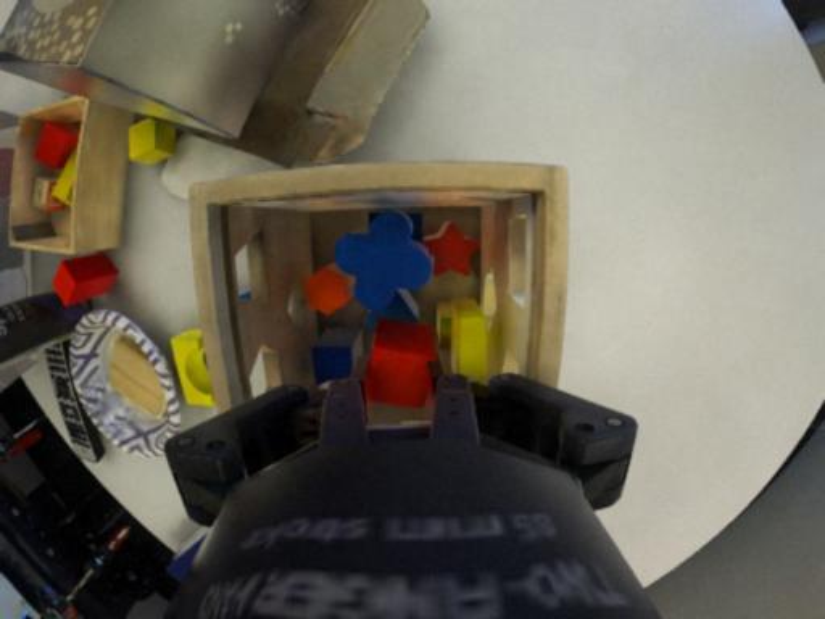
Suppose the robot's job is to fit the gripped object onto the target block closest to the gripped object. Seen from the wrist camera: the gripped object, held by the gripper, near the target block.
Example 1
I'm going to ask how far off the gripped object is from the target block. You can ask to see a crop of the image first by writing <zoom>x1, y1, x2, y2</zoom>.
<zoom>310, 240, 490, 420</zoom>
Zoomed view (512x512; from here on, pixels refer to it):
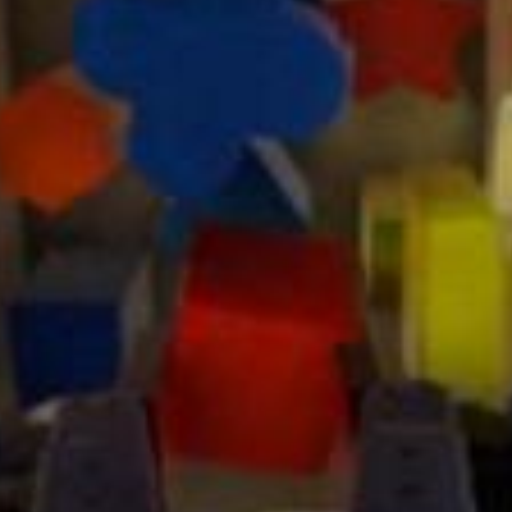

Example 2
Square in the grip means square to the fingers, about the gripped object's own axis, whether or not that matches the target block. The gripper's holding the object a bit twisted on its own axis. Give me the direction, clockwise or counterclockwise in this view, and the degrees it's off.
Clockwise, 13°

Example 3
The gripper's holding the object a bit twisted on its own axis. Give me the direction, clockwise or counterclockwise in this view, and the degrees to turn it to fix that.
Counterclockwise, 13°

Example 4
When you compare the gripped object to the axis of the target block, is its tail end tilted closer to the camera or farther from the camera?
farther

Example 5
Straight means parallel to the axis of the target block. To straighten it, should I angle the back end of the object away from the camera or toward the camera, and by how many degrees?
Toward the camera, 6 degrees

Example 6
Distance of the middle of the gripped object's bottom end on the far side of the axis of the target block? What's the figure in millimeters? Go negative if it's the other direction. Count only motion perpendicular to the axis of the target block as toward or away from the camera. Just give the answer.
3.3

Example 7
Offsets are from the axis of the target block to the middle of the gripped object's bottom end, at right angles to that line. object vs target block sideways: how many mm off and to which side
7.5 mm, right

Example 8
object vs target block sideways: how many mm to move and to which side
7.5 mm, left

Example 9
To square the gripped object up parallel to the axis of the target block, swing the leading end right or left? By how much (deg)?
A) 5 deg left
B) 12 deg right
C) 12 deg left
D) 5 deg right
D

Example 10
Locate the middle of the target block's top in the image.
(233, 233)

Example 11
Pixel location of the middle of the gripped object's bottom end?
(257, 301)

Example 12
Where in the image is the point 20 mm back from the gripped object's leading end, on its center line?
(259, 352)

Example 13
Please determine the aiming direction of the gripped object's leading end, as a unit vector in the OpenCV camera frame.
[-0.04, -0.35, 0.94]

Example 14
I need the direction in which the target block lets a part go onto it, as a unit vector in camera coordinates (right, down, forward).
[0.02, -0.24, 0.97]

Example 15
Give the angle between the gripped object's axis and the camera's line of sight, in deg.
26

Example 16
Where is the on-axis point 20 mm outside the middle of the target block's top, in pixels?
(226, 261)

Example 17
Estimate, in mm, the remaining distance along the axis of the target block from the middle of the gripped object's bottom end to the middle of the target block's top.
Hard to tell from this far: about 22 to 45 mm. A closer look would help.

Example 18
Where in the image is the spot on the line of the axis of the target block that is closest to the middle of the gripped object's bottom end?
(222, 277)

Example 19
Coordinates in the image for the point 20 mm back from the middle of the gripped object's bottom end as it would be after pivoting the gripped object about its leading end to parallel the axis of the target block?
(252, 340)

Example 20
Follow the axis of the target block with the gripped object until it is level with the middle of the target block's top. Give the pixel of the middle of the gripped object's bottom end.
(264, 255)

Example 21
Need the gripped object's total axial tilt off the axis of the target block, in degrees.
7
